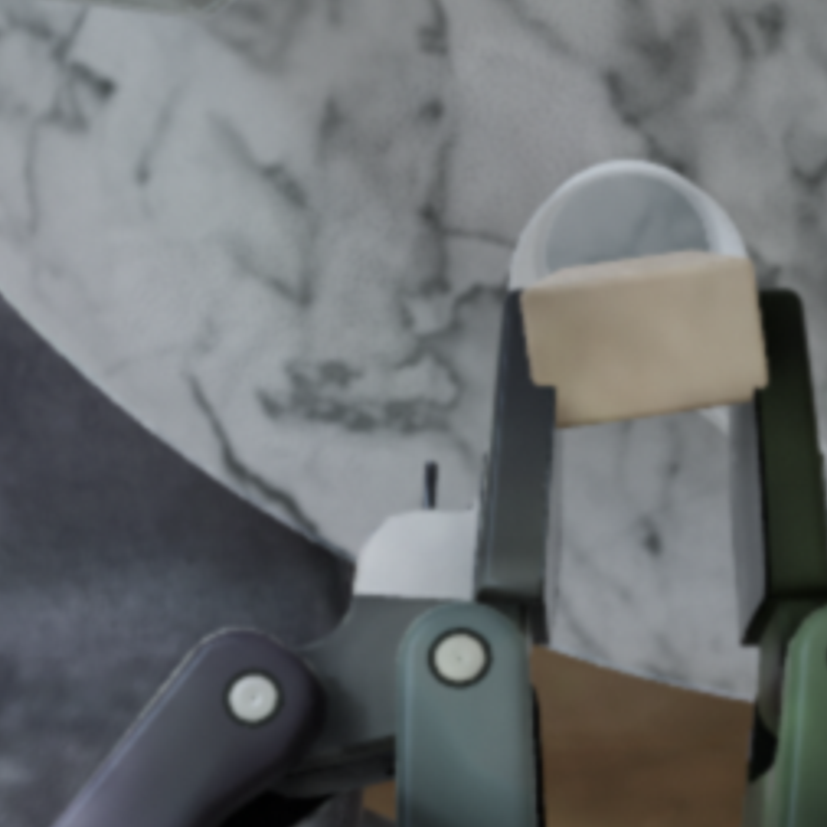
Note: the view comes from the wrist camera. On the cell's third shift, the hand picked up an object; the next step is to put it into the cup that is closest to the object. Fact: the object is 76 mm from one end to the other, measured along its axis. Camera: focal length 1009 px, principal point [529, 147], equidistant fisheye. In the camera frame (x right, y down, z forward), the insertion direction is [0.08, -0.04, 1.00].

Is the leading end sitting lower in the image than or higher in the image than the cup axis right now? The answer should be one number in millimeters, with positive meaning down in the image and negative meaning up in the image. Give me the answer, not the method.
0

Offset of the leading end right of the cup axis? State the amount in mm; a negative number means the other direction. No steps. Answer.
0

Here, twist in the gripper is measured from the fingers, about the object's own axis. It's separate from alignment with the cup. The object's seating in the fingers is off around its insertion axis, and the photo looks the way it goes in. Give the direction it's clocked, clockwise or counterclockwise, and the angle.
counterclockwise, 8.9°

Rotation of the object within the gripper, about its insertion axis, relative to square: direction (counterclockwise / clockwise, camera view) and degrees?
counterclockwise, 8.9°

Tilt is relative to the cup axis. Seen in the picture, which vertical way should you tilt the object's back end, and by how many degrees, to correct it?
Down, 7.6°
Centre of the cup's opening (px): [630, 289]
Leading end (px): [633, 301]
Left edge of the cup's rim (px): [514, 288]
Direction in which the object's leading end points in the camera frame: [0.08, 0.09, 0.99]

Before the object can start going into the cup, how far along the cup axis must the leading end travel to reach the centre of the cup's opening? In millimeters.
Can't tell exactly from nearly end-on: about 11 to 32 mm. A look from the side would help.
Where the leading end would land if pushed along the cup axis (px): [631, 288]
